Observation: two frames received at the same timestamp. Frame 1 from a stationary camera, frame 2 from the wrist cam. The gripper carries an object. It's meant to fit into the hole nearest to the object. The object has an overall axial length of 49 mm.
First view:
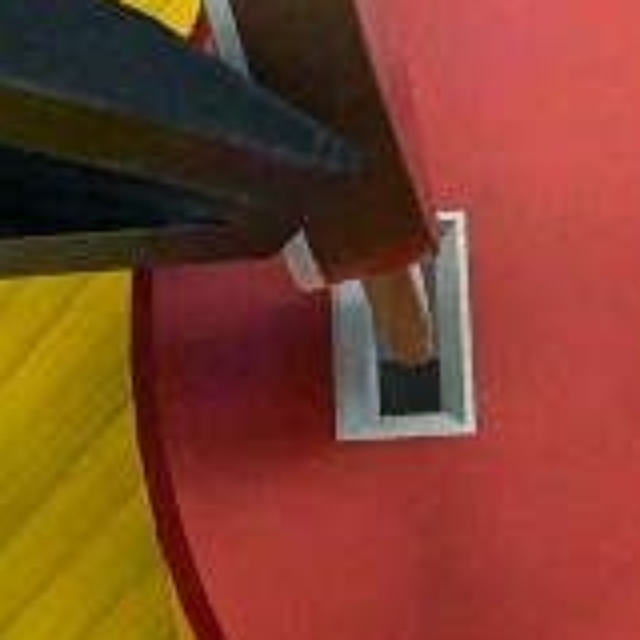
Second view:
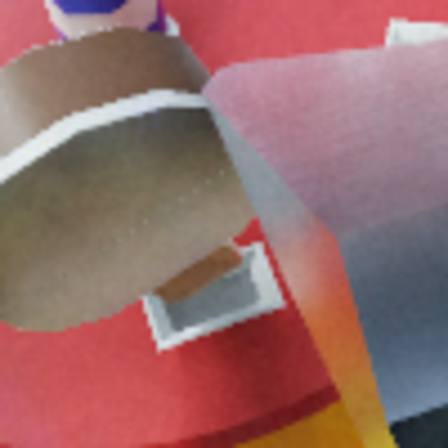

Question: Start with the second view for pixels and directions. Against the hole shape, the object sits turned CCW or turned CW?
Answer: CCW
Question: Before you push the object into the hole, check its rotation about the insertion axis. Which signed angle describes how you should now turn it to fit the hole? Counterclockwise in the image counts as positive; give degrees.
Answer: -8.3°
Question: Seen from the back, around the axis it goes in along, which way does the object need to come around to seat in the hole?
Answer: Clockwise
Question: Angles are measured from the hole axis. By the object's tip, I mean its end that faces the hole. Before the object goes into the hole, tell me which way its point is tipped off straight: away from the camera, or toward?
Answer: Away
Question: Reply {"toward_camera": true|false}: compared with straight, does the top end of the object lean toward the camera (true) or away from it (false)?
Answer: {"toward_camera": true}
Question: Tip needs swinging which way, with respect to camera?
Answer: Toward the camera.
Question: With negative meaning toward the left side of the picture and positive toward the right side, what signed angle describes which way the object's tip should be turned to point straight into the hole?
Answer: -12.5°
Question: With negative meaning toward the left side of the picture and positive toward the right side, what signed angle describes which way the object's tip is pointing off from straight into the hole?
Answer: +12.5°
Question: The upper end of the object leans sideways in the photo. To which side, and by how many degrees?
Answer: Left, 12.5°
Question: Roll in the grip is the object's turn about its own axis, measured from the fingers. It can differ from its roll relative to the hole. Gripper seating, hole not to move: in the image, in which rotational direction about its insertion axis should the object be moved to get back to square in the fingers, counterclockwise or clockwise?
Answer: Clockwise
